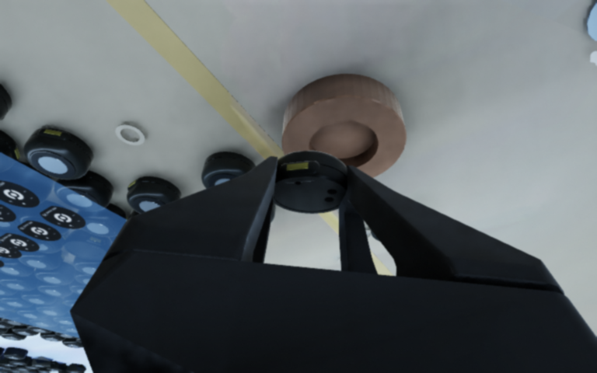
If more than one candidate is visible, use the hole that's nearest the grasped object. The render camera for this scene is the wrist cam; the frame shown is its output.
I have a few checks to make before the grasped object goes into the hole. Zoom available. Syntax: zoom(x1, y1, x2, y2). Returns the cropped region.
zoom(110, 0, 370, 260)
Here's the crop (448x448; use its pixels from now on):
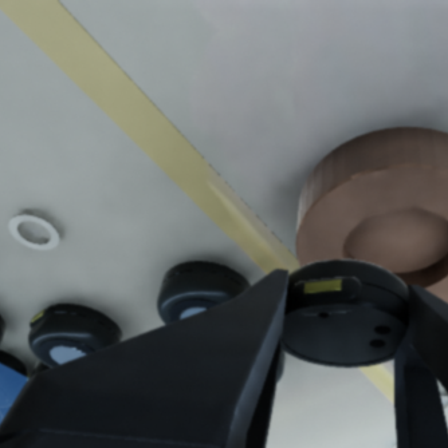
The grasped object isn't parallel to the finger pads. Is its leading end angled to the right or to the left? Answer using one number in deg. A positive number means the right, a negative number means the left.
0
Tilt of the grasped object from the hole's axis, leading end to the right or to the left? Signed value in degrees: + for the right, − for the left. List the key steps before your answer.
Leading end at (344, 287)
10 mm back along its center line: (342, 327)
If it were straight, that would be at (343, 323)
The difference has a component of 2.0 px to the left
At about 4.8 px/mm, that's 2.0 / 4.8 = 0.4 mm
Its back end leans asin(0.4 / 10) = 2° that way, so its leading end points to the right
So: 2
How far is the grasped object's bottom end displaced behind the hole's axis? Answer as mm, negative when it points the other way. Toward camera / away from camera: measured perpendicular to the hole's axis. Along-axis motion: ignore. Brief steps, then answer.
Leading end at (344, 287), hole at (401, 252)
Gap along the axis ≈ 25.7 mm
Pushed straight in, it lands at (345, 208)
Its miss has a component of 46.1 px toward the viewer
Scale that way ≈ 2.9 px/mm
Offset = 46.1 / 2.9 = 15.9 mm
So: -15.9
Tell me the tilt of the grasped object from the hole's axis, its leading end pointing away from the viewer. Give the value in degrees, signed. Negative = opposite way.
-9
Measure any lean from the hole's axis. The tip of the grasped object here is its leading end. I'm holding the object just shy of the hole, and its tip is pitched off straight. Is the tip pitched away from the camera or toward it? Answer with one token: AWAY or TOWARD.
TOWARD
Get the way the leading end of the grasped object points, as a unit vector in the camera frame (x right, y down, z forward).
[0.06, -0.87, 0.48]
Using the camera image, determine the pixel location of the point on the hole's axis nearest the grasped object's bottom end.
(406, 330)
